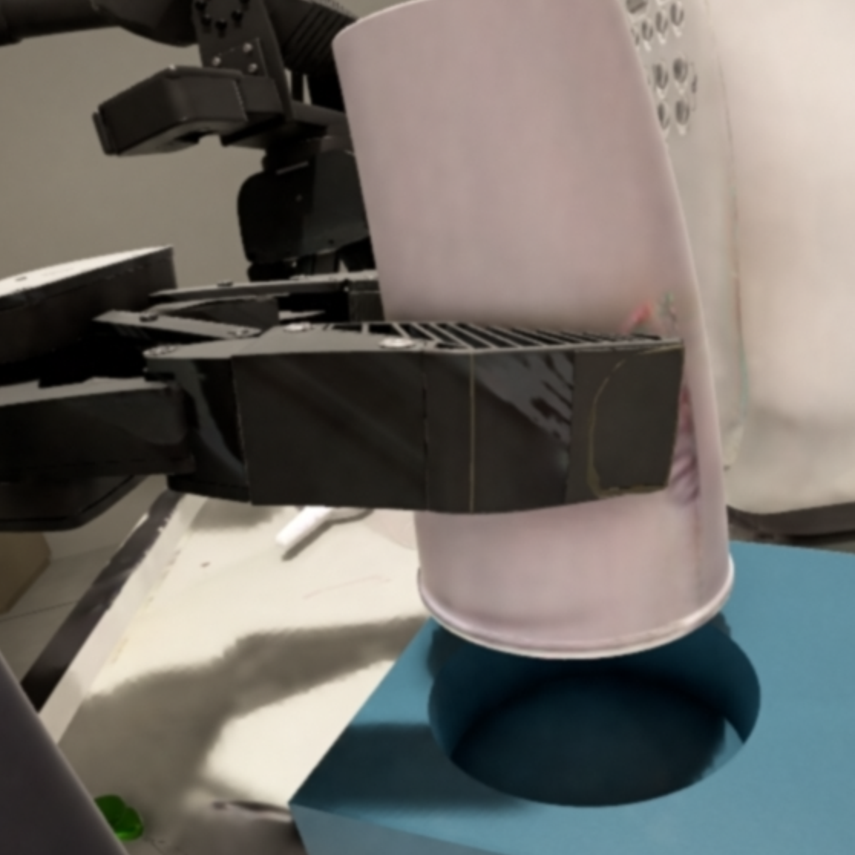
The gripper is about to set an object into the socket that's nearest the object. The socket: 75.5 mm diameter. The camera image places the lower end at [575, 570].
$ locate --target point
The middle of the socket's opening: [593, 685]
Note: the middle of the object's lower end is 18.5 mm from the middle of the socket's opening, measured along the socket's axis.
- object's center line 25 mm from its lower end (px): [566, 468]
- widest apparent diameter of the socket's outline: 333 px
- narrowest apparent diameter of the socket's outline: 206 px
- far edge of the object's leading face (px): [568, 505]
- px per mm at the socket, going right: 4.4
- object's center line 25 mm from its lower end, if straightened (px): [563, 468]
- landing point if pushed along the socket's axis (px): [582, 637]
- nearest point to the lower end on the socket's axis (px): [588, 614]

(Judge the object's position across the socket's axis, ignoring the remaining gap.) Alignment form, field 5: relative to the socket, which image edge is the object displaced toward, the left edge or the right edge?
Left edge

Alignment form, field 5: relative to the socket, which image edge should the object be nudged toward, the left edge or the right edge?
Right edge

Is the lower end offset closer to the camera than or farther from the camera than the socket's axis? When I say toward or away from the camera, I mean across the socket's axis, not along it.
farther

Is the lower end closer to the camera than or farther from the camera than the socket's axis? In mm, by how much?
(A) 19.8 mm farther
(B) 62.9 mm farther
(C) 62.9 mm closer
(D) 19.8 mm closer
A
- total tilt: 1.7 deg
